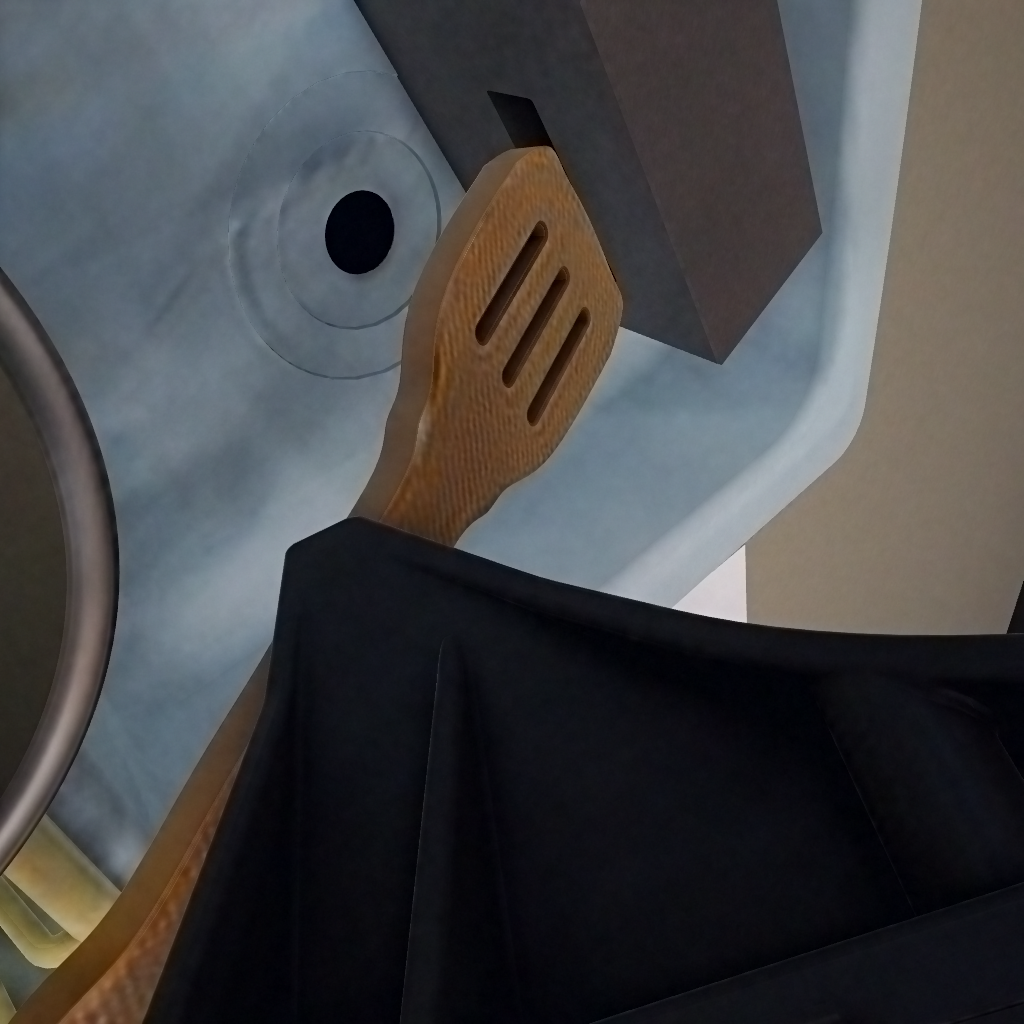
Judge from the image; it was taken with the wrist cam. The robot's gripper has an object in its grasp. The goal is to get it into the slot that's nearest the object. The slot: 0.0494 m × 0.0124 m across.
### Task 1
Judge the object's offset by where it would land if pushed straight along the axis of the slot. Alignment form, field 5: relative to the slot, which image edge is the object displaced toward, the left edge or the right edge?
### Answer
Right edge
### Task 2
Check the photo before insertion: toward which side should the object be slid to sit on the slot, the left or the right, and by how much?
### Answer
The left, 7 mm
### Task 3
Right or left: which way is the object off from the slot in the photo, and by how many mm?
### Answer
Right, 7 mm
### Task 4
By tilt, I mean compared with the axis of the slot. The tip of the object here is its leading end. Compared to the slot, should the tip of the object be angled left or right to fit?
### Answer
Right.
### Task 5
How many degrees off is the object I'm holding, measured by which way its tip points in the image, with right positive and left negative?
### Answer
-7°
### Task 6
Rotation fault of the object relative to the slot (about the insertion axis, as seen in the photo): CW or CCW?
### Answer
CCW
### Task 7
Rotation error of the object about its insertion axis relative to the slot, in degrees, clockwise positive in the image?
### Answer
-4
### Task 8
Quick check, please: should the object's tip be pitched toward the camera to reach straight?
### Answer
Yes
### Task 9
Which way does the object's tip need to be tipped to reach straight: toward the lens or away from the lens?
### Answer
Toward the lens, by 16°.
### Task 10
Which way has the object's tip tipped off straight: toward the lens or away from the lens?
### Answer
Away from the lens, by 16°.
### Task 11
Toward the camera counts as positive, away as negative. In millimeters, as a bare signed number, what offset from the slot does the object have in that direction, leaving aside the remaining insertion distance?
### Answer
23
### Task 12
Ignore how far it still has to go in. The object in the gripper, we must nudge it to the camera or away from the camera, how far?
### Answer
Away from the camera, 23 mm.
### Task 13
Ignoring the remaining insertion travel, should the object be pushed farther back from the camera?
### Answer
Yes.
